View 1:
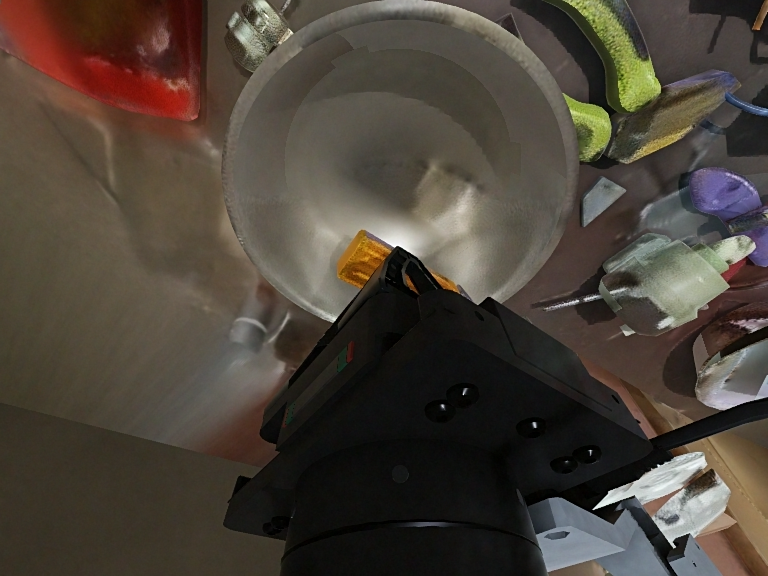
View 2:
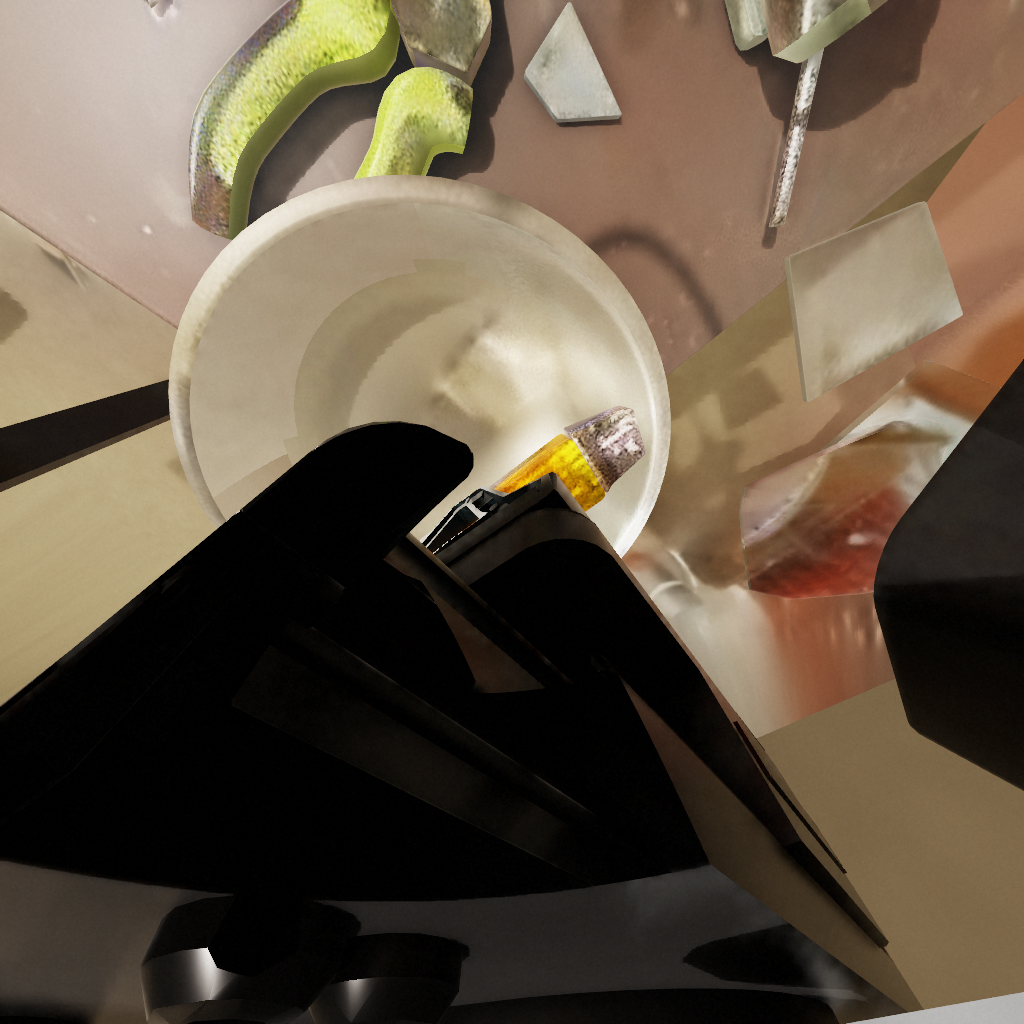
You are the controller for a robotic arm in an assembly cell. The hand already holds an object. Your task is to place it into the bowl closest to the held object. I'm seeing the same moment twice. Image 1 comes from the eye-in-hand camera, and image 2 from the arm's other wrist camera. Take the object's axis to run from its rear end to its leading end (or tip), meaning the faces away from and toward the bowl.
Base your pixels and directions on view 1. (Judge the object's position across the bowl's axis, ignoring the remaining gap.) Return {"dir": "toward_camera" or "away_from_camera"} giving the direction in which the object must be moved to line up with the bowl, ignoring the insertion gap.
{"dir": "toward_camera"}
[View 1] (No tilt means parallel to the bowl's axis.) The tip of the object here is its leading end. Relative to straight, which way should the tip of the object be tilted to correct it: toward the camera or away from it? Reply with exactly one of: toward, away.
toward
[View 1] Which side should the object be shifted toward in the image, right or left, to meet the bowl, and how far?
Left, 8 mm
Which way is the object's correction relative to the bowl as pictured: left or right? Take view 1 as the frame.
Left
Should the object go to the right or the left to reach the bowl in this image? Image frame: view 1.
The left
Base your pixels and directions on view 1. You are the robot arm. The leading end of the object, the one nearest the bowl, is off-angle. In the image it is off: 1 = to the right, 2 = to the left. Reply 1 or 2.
2
